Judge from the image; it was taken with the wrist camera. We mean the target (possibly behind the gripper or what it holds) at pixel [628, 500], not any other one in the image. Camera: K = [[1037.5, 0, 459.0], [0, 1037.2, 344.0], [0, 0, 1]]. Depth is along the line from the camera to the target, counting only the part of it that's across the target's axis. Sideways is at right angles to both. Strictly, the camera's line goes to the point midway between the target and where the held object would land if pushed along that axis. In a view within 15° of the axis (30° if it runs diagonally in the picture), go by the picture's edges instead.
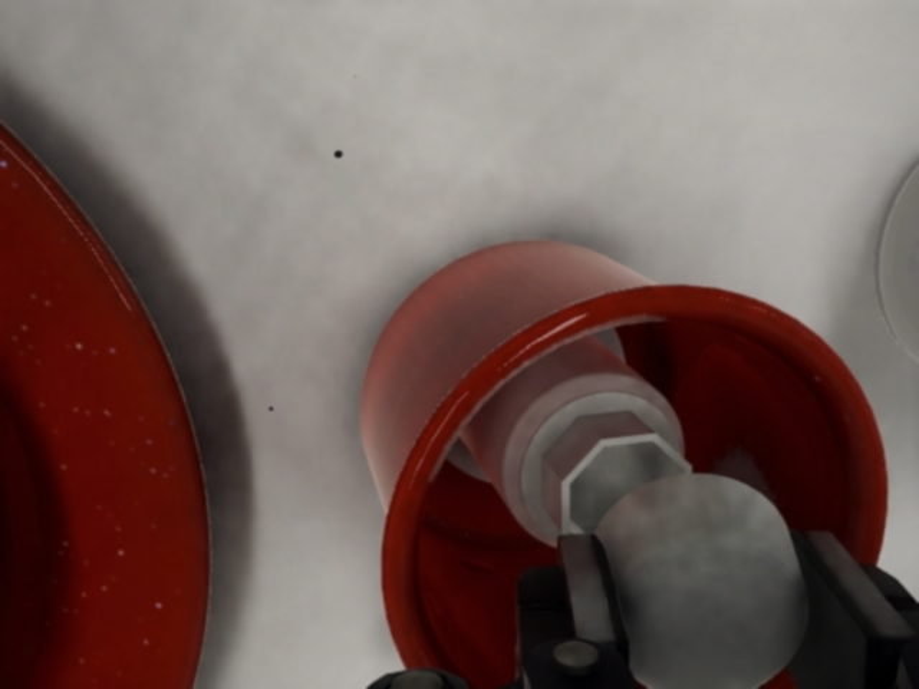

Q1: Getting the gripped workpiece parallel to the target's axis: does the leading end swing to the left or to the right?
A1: Left
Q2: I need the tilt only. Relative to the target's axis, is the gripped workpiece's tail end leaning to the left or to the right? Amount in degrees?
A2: Left, 15°
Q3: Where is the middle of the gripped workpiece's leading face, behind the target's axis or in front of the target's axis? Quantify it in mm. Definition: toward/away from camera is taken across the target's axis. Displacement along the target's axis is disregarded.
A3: 0.0 mm
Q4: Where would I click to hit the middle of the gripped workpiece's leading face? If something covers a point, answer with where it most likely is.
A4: [688, 562]
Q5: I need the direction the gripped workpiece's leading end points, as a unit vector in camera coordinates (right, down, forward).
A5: [0.02, -0.39, 0.92]
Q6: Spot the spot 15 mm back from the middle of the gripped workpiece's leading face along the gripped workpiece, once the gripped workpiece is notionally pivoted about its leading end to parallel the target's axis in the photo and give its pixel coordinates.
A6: [733, 611]
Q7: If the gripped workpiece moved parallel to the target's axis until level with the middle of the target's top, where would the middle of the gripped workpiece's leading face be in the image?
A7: [630, 498]
